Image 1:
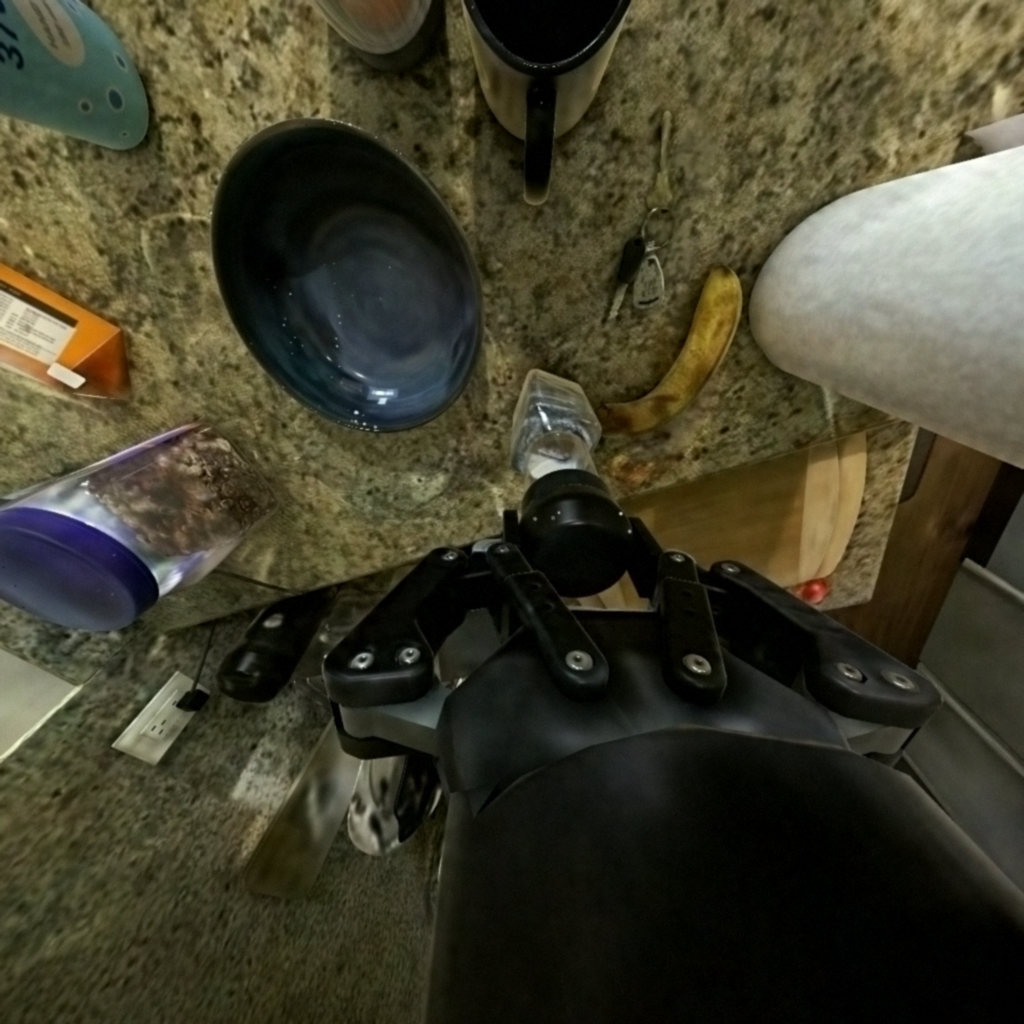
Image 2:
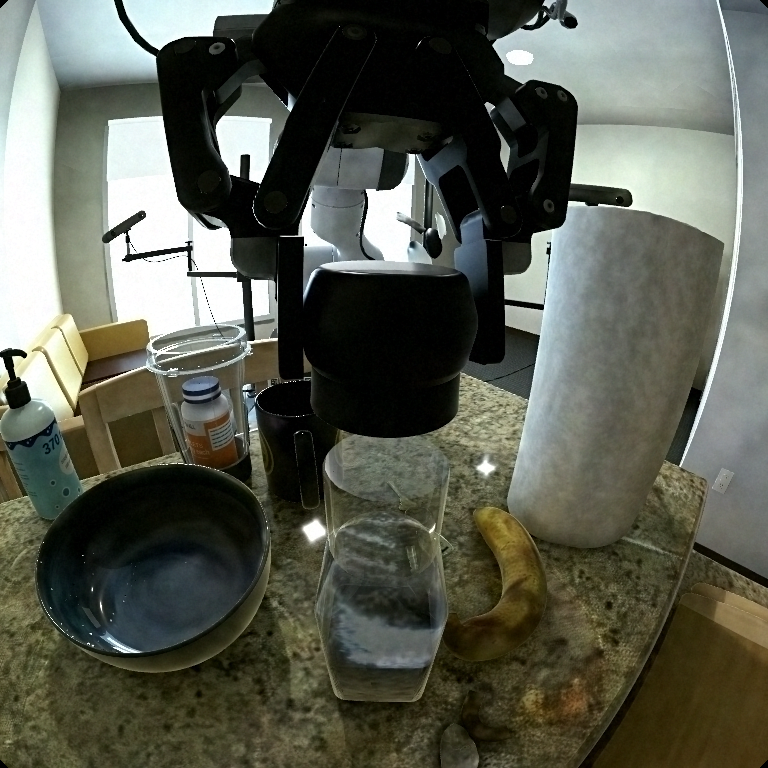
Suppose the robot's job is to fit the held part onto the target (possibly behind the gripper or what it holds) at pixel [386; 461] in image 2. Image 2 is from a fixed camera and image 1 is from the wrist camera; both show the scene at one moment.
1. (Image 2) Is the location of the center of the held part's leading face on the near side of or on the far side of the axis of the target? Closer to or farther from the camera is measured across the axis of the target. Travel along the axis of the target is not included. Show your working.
Image 2: leading end at [384, 399], target at [386, 461]
Image 1: leading end at [566, 508], target at [562, 491]
Let g be the gap along the axis, d the offset away from image 2's camera, and s the offset to the right in image 2
s ≈ -1.2 mm
In image 2 it looks 19.8 mm out along the axis: 0.82 g + 0.57 d = 19.8
In image 1 it looks 9.1 mm out along the axis: 0.52 g - 0.73 d + 0.45 s = 9.1
Solving: g = 22.3 mm, d = 2.7 mm
Answer: far side
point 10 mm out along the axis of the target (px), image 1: [564, 501]
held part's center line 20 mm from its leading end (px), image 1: [571, 532]
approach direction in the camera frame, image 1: [0.03, -0.56, 0.83]
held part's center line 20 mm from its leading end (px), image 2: [387, 339]
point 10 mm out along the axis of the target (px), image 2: [387, 436]
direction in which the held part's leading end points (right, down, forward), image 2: [-0.04, 0.91, 0.40]
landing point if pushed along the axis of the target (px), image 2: [383, 456]
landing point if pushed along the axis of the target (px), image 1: [562, 487]
